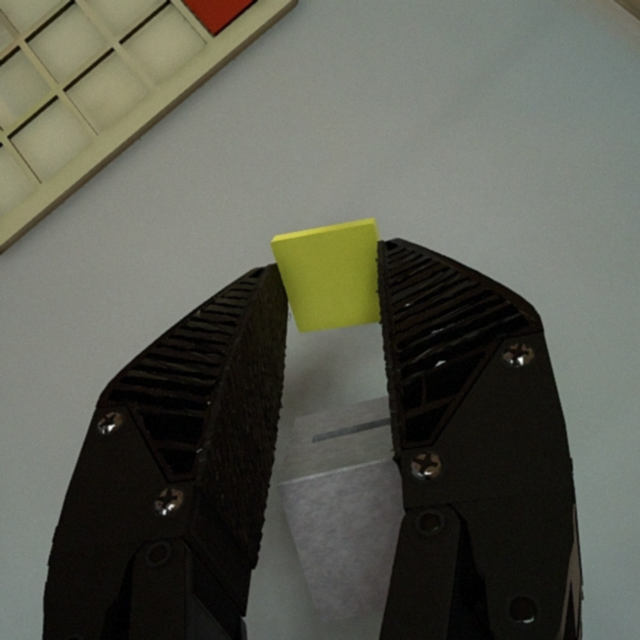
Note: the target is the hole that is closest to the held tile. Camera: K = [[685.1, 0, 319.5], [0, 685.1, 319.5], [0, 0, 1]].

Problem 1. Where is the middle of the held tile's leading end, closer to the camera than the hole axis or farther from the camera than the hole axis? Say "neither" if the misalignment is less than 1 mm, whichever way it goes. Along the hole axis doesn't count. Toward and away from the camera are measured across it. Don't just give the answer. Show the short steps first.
Leading end at [348, 322], hole at [363, 427]
Gap along the axis ≈ 26.5 mm
Pushed straight in, it lands at [375, 420]
Its miss has a component of 3.7 px farther from the camera
Scale that way ≈ 1.4 px/mm
Offset = 3.7 / 1.4 = 2.6 mm
So: Farther

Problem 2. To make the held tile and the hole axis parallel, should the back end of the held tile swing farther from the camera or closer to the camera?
Farther

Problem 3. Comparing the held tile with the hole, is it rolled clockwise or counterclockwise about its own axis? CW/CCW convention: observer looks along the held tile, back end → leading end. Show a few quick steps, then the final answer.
Across its leading end, its midline runs from [300, 329] to [397, 316]
Matched to the hole, that would run from [299, 334] to [397, 310]
So it's rolled about 12° clockwise
So: Clockwise

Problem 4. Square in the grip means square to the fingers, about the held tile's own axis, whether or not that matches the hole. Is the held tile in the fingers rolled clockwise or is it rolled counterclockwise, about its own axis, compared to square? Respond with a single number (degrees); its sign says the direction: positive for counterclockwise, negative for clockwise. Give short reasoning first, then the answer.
Across its leading end, its midline runs from [300, 329] to [397, 316]
Square in the fingers, that would run from [299, 331] to [398, 313]
So it's rolled about 5° clockwise
So: -5

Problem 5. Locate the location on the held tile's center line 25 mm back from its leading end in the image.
[322, 231]

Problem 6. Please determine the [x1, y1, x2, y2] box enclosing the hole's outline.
[311, 411, 415, 443]

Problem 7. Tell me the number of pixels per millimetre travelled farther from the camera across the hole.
1.4

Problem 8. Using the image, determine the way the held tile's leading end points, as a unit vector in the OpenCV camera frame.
[0.26, 0.86, 0.44]
